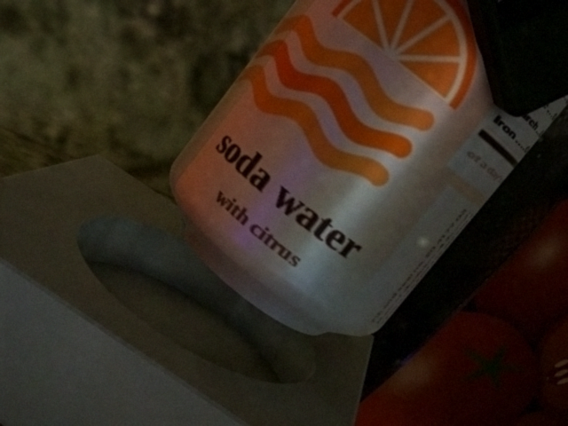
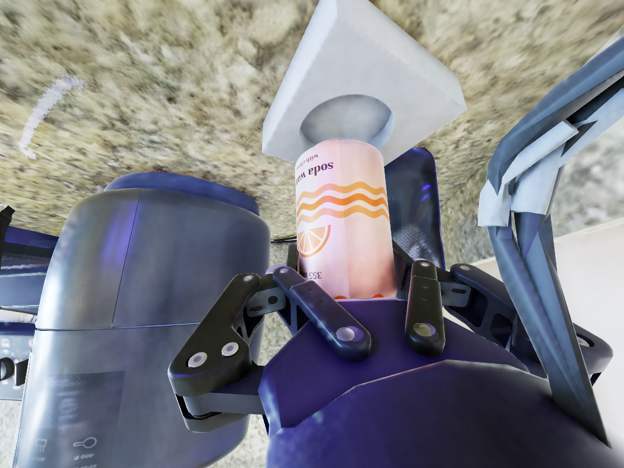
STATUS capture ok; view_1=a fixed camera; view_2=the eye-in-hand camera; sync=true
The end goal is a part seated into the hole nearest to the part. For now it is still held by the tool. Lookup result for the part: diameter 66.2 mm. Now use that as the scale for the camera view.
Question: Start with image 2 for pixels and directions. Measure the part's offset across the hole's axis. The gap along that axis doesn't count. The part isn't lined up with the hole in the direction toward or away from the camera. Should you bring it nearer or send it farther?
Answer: Nearer
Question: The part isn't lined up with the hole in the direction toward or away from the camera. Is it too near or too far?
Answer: Too far
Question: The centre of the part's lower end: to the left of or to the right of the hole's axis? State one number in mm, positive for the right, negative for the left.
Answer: -7
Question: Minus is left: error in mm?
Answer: -7 mm
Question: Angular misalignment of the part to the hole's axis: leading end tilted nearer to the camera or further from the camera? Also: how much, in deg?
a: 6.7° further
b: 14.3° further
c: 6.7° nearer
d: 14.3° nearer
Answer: c
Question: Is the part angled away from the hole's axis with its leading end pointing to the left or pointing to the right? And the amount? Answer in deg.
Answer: right, 0.5°
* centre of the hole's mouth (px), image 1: (200, 294)
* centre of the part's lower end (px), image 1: (252, 275)
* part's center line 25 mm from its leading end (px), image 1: (313, 199)
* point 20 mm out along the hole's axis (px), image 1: (240, 231)
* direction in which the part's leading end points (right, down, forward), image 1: [-0.61, 0.78, 0.15]
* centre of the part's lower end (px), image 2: (337, 155)
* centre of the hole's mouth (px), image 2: (345, 135)
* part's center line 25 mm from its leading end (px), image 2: (339, 185)
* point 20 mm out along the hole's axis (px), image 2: (347, 158)
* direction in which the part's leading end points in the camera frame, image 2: [-0.04, -0.98, 0.18]
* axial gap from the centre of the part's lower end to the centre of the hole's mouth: 13 mm
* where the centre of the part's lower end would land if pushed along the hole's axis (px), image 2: (336, 141)
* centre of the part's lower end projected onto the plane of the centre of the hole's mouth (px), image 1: (226, 315)
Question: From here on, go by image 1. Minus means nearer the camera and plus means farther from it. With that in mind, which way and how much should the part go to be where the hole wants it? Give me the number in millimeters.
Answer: +3 mm
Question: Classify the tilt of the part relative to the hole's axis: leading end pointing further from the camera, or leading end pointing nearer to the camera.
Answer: nearer
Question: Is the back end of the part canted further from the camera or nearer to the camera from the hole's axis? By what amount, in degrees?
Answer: further, 3.6°
